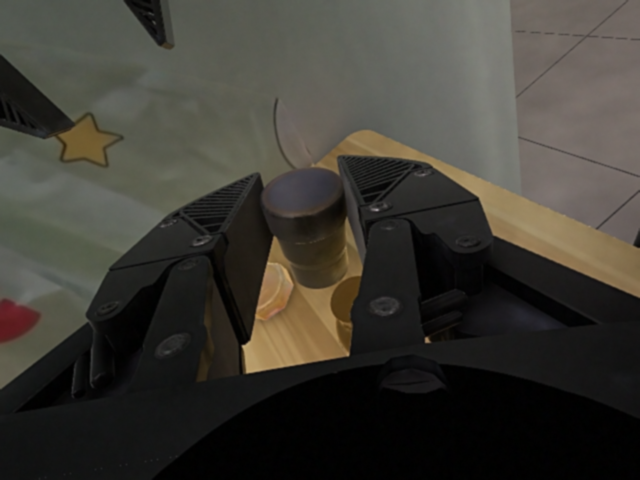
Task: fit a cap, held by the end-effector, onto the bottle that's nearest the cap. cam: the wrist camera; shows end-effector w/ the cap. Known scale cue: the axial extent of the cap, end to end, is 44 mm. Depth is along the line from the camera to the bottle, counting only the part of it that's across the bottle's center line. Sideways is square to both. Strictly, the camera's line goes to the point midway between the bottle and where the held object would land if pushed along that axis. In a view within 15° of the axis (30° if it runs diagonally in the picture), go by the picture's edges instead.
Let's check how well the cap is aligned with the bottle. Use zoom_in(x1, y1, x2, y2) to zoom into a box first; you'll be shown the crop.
zoom_in(210, 170, 460, 420)
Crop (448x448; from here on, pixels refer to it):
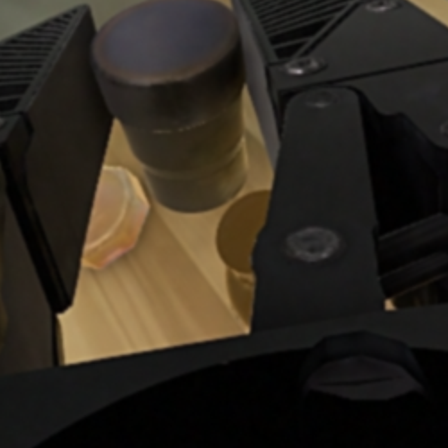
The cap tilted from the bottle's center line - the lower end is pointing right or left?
left
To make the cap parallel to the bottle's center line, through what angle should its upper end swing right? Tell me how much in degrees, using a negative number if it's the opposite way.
-19
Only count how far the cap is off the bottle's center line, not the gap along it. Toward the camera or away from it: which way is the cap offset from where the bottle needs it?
Away
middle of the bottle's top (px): (256, 230)
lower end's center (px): (197, 174)
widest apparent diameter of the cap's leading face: 101 px
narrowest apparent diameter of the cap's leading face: 73 px
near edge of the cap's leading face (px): (224, 205)
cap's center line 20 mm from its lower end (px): (183, 118)
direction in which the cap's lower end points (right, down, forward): [0.18, 0.72, 0.67]
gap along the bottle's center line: 21 mm
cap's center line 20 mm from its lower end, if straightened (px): (159, 132)
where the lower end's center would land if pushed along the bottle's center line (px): (230, 210)
